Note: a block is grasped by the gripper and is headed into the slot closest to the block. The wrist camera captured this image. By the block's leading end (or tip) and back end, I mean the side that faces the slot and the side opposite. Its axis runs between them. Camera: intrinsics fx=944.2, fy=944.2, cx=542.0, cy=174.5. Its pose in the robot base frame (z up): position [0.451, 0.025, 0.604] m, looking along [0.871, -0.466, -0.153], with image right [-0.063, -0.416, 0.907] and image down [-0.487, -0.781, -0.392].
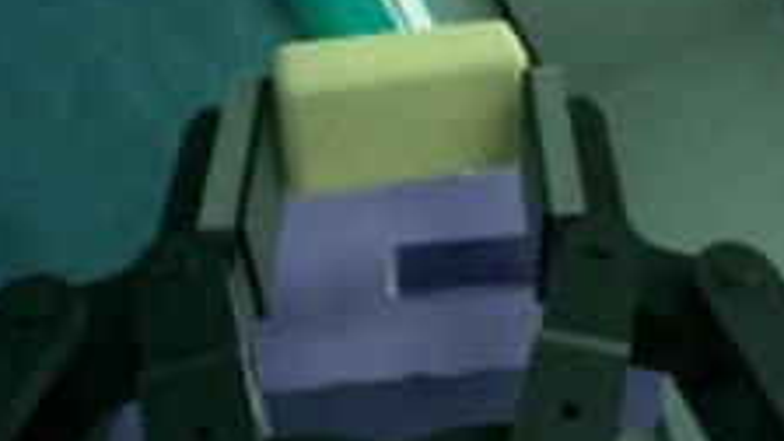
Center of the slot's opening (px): [493, 263]
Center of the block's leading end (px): [404, 164]
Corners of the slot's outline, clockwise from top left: [389, 245], [588, 229], [602, 281], [389, 300]
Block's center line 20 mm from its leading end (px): [397, 70]
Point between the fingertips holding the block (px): [402, 128]
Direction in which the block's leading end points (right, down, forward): [-0.02, 0.82, 0.57]
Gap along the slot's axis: 36.2 mm
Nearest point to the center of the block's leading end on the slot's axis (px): [488, 127]
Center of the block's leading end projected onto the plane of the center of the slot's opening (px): [419, 303]
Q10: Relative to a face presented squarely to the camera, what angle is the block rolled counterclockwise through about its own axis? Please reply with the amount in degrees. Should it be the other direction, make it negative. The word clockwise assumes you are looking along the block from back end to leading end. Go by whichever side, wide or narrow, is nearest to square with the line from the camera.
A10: +7.6
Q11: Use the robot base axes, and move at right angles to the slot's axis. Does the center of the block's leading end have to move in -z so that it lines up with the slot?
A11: No
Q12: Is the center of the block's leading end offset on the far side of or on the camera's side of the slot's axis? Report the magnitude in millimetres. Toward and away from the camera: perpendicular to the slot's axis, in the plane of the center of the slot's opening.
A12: Camera's side, 10.5 mm
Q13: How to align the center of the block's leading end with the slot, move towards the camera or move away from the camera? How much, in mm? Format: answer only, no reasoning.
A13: Away, 10.5 mm
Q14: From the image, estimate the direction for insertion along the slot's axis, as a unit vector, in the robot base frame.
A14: [0.14, -0.90, -0.41]
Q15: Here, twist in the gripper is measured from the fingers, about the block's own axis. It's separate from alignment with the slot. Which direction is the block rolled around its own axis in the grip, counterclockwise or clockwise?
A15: Counterclockwise
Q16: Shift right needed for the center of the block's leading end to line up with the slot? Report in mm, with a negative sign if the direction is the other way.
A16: +16.3
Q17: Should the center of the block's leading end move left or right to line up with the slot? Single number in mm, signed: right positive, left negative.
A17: +16.3
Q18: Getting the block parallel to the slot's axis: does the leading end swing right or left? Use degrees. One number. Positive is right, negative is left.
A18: +1.1
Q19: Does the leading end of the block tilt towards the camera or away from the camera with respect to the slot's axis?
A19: Towards
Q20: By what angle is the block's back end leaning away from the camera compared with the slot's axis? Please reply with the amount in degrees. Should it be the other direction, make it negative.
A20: +2.2
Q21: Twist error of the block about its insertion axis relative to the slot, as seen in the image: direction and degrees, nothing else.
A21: counterclockwise 9.7°
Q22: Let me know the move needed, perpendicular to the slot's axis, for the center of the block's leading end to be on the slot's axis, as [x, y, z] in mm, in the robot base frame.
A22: [11.3, -5.0, 15.0]
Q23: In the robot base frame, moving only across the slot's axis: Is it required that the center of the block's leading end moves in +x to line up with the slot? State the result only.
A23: Yes
